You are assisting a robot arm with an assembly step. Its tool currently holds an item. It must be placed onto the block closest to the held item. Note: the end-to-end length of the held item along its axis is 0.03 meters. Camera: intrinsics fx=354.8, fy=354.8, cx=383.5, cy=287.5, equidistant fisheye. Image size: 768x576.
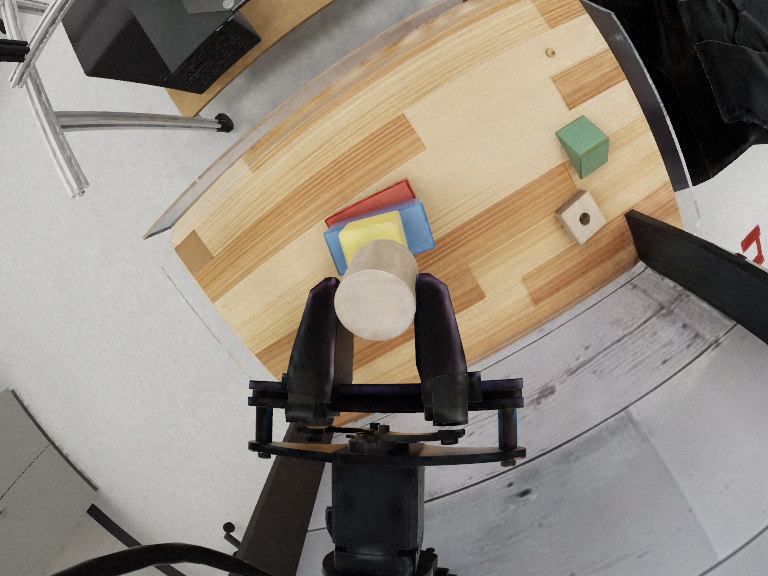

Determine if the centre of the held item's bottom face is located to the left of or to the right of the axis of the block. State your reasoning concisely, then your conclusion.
Leading end at [384, 270], block at [374, 254]
Gap along the axis ≈ 28.4 mm
Pushed straight on, it lands at [388, 252]
Its miss has a component of 13.4 px to the right
Scale that way ≈ 2.04 px/mm
Offset = 13.4 / 2.04 = 6.6 mm
=> Right
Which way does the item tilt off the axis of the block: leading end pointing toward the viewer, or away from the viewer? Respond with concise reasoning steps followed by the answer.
If it were straight, the item would be seen about 19° from end-on
It's seen about 26° from end-on
Its tail end leans 26 - 19 = 7° away from the viewer, so its leading end points toward the viewer
=> Toward
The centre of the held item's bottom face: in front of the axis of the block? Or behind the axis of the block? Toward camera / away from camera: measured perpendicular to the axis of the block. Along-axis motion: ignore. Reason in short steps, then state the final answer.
Leading end at [384, 270], block at [374, 254]
Gap along the axis ≈ 28.4 mm
Pushed straight on, it lands at [388, 252]
Its miss has a component of 5.8 px toward the viewer
Scale that way ≈ 1.96 px/mm
Offset = 5.8 / 1.96 = 3.0 mm
=> In front
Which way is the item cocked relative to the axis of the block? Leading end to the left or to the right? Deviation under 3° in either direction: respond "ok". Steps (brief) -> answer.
Leading end at [384, 270]
20 mm back along its center line: [378, 293]
If it were straight, that would be at [380, 288]
The difference has a component of 0.4 px to the left
At about 2.76 px/mm, that's 0.4 / 2.76 = 0.1 mm
Its tail end leans asin(0.1 / 20) = 0° that way
=> ok
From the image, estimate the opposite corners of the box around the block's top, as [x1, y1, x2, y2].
[337, 219, 410, 287]
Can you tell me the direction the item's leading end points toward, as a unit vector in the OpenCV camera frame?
[0.12, -0.46, 0.88]
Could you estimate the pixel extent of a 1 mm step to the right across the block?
2.0
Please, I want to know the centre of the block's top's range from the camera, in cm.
17.5 cm
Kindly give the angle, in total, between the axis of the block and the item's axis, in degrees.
7°
